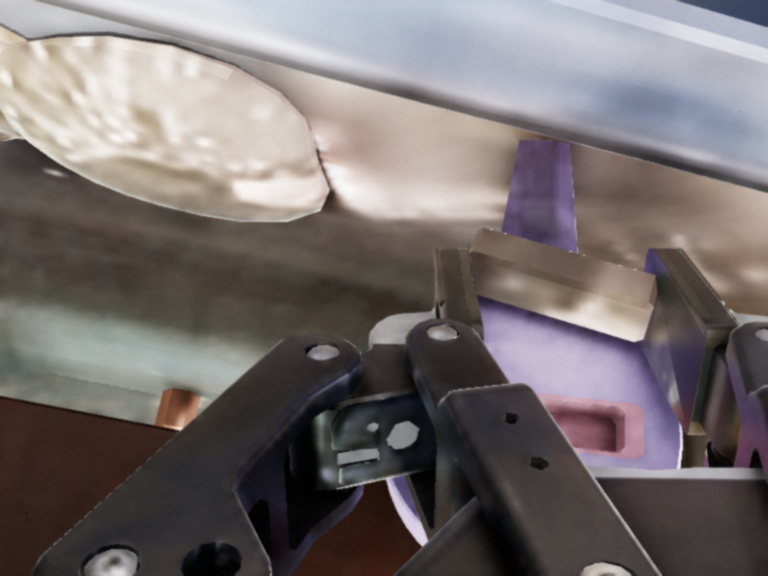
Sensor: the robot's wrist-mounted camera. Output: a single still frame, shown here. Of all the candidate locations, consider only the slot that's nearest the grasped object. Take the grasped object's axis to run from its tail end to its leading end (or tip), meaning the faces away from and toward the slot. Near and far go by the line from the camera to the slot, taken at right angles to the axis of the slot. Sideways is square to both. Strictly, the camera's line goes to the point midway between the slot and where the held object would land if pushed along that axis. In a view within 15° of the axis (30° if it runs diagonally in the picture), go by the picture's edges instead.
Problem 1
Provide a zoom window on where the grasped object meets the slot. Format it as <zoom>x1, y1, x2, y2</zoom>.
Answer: <zoom>330, 140, 730, 540</zoom>
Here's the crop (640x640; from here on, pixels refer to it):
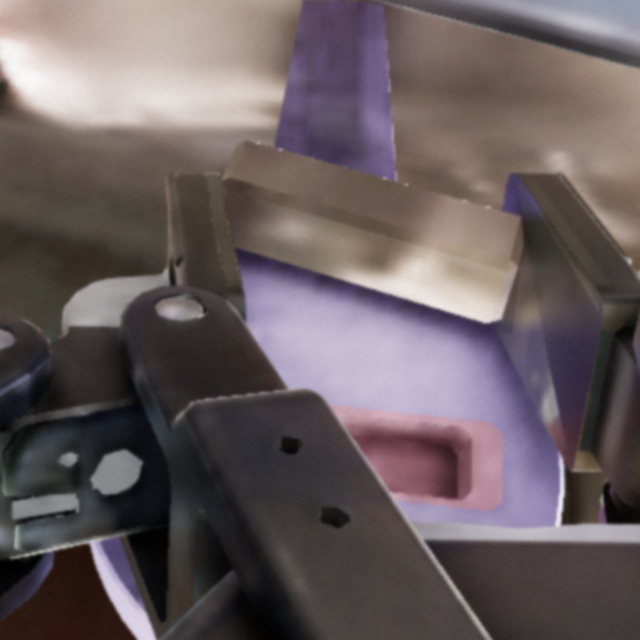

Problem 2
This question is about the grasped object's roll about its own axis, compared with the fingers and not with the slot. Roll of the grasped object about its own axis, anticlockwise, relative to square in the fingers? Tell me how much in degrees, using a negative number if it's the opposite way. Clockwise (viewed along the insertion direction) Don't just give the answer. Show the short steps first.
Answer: Across its leading end, its midline runs from (227,222) to (504,304)
Square in the fingers, that would run from (219,262) to (505,261)
So it's rolled about 21° clockwise
Answer: -21

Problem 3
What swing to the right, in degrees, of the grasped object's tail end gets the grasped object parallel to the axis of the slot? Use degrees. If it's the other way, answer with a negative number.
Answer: 3

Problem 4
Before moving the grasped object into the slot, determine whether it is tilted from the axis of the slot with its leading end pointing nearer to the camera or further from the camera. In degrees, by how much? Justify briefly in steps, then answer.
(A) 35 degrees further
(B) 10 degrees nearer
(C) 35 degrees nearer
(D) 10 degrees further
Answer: If it were straight, the grasped object would be seen about 26° from end-on
It's seen about 36° from end-on
Its tail end leans 36 - 26 = 10° further from the camera, so its leading end points nearer to the camera
Answer: B

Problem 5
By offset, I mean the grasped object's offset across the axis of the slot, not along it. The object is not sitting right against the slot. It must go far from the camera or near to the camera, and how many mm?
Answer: Near to the camera, by 25.4 mm.

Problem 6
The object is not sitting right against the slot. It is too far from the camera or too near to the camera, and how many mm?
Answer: Too far from the camera, by 25.4 mm.

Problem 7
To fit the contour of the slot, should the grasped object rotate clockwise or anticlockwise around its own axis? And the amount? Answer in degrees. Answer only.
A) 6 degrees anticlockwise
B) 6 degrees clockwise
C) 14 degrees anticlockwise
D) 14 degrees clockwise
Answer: C

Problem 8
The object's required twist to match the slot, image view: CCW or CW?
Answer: CCW

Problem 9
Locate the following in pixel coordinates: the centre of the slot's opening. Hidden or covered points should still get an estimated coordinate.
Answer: (316,446)

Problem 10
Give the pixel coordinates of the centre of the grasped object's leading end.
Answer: (361,262)

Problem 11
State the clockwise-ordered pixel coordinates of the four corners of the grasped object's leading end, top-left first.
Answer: (237,198), (511,278), (497,331), (216,247)

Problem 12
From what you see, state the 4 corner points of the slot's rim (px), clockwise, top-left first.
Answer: (169,393), (471,427), (471,501), (161,465)

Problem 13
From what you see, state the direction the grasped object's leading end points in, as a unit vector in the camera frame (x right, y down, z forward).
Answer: [0.04, 0.58, 0.81]

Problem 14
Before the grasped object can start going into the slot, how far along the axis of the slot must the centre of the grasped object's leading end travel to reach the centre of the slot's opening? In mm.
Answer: 3.6 mm

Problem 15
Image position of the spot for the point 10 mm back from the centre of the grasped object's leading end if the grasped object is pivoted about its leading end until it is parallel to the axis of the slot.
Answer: (372,229)

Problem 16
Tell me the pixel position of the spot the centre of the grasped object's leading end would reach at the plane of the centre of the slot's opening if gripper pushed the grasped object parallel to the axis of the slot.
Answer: (358,273)
